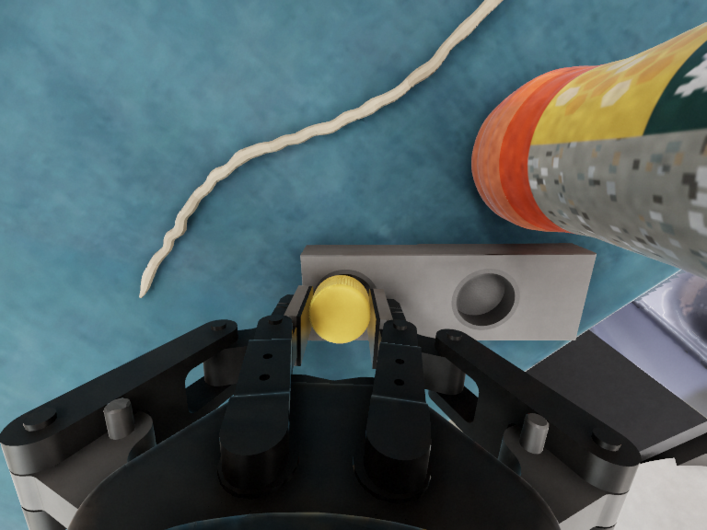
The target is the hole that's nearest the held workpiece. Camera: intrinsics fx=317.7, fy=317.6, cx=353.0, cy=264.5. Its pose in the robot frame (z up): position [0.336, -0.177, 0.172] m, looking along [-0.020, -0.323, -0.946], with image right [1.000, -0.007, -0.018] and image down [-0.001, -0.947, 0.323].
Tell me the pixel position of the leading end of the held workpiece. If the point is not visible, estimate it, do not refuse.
[341, 302]

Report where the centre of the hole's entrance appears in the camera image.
[345, 300]

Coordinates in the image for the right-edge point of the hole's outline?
[374, 303]

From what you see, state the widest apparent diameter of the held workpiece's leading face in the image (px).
56 px

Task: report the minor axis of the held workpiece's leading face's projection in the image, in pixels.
54 px

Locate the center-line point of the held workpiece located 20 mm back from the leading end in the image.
[339, 314]

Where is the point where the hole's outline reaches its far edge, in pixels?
[343, 325]

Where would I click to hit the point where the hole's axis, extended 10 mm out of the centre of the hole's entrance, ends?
[345, 309]

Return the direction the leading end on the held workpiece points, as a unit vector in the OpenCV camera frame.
[-0.01, -0.15, 0.99]

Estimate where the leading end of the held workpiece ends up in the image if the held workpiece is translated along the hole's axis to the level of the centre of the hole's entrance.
[341, 299]

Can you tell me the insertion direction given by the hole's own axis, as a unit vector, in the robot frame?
[0.00, 0.00, -1.00]

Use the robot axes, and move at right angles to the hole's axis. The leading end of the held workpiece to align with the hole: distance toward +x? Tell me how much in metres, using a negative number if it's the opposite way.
0.0024

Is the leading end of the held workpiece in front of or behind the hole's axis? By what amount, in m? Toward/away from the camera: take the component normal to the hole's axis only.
in front, 0.0002 m

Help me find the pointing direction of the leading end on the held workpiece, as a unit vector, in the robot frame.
[-0.03, -0.17, -0.98]

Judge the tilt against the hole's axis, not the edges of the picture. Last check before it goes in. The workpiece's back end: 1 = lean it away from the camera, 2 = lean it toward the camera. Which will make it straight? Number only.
1

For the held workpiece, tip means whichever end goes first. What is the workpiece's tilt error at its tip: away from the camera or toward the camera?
The tip is off by 10° away from the camera.
